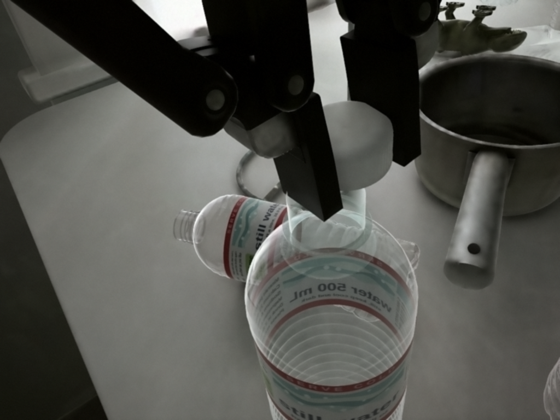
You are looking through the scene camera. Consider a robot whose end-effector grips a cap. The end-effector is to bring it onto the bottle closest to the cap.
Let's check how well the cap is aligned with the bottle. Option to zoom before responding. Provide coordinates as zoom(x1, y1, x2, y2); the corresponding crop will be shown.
zoom(230, 40, 470, 280)
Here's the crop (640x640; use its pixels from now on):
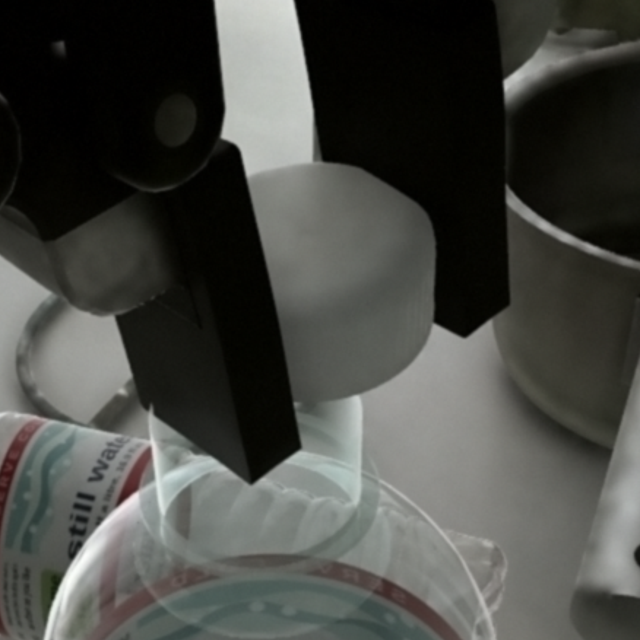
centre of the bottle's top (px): x=258, y=483
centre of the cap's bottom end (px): x=308, y=312
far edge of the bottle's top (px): x=257, y=406
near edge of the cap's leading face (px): x=313, y=402
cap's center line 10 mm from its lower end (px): x=306, y=245
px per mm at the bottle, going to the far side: 5.8
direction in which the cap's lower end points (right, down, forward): [0.13, 0.63, 0.76]
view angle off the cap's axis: 46°
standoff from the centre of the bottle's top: 17.8 mm
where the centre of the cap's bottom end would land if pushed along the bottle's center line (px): x=310, y=429

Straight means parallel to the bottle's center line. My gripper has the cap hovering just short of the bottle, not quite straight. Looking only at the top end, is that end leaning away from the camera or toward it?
Toward the camera.

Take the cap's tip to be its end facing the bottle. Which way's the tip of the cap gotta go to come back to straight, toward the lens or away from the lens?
Toward

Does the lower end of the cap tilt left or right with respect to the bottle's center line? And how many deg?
right, 1°

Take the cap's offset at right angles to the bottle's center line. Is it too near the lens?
No
